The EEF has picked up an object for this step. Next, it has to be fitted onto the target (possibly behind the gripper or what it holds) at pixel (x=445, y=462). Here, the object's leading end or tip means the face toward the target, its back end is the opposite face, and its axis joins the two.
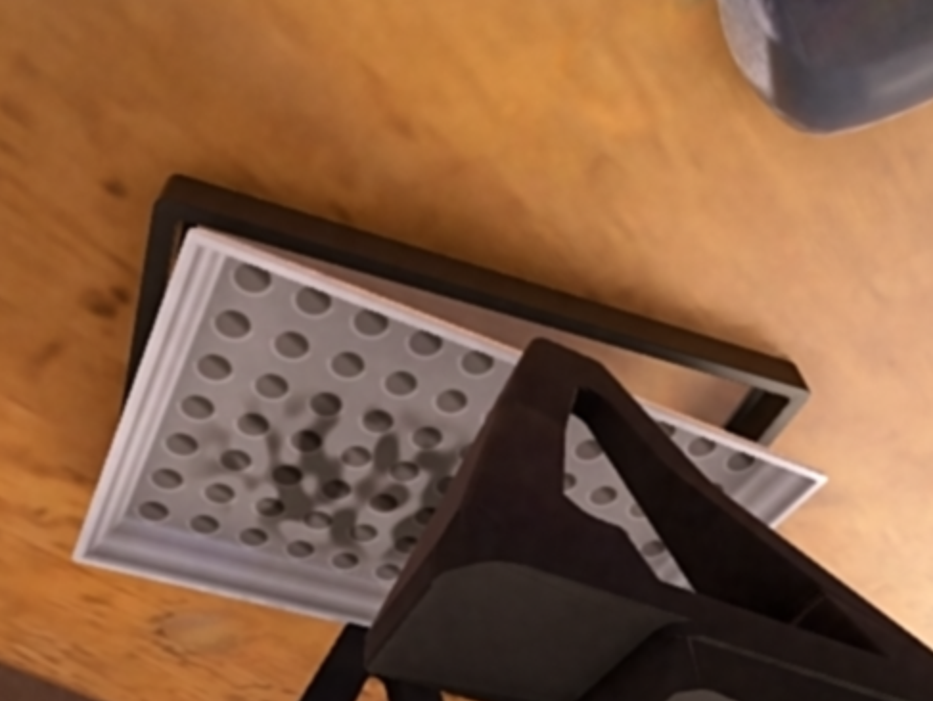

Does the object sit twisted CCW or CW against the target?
It sits twisted 7° CW.
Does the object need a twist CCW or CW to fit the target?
It needs a 7° twist CCW.
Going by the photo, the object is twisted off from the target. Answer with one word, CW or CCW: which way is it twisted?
CW
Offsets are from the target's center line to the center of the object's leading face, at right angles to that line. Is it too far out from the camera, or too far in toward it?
Too far in toward the camera, 6.5 mm.
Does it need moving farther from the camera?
Yes.
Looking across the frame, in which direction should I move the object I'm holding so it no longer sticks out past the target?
To the left.
